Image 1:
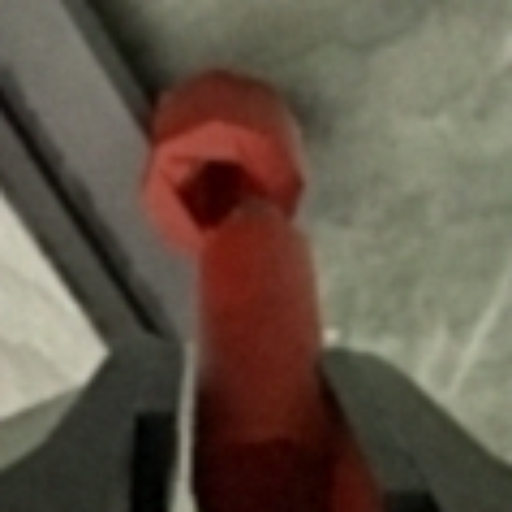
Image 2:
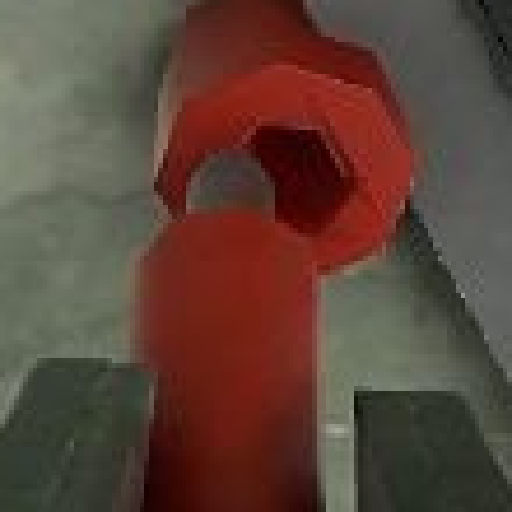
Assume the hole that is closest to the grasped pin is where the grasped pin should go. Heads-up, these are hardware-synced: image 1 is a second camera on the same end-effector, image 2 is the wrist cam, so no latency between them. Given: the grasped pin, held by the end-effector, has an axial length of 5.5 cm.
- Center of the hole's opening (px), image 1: [222, 194]
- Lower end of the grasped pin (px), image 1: [255, 211]
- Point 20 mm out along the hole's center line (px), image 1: [221, 286]
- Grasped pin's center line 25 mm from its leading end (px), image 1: [260, 318]
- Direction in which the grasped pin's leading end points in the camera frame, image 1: [0.03, -0.29, 0.96]
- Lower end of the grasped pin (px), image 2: [232, 167]
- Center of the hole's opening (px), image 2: [284, 180]
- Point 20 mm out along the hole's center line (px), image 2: [285, 337]
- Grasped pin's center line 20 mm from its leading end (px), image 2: [226, 342]
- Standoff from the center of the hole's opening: 1.2 mm
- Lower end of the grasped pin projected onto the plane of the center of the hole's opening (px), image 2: [232, 159]
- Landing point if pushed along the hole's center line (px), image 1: [255, 206]
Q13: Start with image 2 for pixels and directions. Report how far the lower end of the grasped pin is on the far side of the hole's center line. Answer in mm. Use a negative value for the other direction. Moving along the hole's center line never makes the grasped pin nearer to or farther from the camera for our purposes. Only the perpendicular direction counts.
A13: -1.7
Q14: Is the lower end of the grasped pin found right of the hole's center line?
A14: No
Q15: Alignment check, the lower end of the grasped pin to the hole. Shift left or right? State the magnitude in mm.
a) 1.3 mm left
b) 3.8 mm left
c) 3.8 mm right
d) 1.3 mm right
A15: c
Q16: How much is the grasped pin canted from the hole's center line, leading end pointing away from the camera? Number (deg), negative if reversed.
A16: -4
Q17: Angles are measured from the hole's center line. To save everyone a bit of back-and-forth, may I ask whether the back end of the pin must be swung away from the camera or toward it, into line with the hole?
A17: Toward
